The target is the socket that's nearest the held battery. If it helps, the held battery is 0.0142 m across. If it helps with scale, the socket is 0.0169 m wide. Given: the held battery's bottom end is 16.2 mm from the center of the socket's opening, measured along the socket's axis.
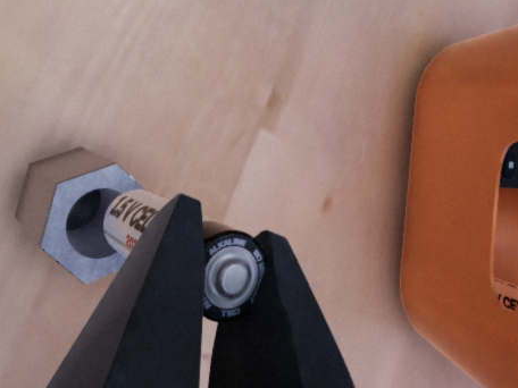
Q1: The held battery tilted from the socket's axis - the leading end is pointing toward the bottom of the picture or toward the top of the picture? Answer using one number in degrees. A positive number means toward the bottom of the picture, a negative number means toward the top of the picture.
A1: +2
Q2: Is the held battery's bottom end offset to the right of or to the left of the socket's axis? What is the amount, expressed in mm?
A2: right, 2.8 mm
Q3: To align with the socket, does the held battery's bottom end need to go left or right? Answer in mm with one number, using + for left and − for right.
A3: +2.8
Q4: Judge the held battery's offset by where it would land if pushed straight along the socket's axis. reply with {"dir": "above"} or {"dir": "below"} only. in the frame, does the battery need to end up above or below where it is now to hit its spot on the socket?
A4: {"dir": "below"}
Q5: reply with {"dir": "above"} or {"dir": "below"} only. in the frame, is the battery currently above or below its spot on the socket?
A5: {"dir": "above"}
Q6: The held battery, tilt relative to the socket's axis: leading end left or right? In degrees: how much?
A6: right, 1°
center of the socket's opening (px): (101, 223)
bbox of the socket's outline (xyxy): [65, 188, 134, 258]
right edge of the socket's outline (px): (134, 219)
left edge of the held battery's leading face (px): (102, 225)
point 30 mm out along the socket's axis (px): (143, 255)
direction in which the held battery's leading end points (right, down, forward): [-0.47, 0.04, 0.88]
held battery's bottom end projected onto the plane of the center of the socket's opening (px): (112, 207)
